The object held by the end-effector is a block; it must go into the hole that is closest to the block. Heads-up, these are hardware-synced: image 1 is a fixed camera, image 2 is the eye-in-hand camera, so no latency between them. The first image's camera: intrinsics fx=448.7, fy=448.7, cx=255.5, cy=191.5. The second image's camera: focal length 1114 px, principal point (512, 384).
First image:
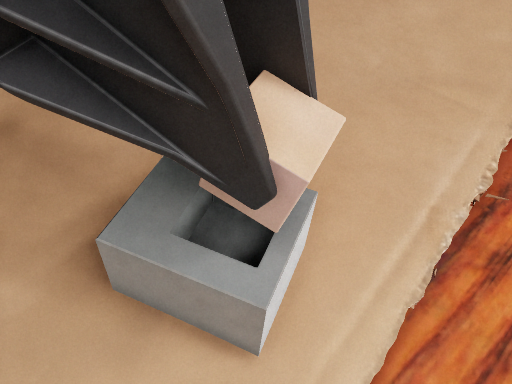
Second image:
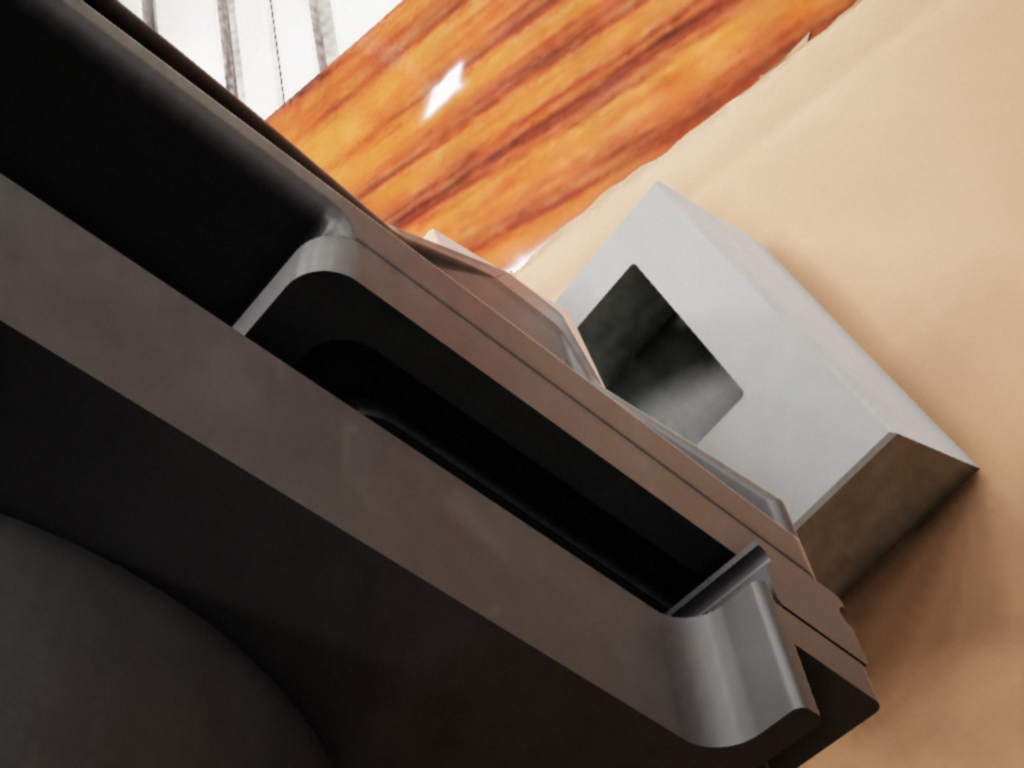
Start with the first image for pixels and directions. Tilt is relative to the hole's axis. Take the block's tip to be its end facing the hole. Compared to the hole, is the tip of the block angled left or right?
Left.

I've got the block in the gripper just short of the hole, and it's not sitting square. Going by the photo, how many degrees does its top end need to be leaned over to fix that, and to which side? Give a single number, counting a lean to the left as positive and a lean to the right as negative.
12°

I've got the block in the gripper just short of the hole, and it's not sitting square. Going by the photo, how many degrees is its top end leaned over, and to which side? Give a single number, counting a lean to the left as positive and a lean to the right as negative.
-12°

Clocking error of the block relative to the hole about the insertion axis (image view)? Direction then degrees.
CW 4 deg

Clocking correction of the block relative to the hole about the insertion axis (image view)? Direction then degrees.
CCW 4 deg

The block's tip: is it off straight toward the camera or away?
Away, by 7°.

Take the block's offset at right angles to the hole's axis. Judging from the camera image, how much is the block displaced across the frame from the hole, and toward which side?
7 mm toward the right

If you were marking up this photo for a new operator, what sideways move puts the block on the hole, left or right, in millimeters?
Left, 7 mm

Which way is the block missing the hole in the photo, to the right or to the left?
It's missing it to the right.

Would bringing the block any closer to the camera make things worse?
No

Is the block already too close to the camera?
No

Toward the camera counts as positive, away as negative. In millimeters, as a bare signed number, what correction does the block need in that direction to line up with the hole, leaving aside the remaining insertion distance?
10
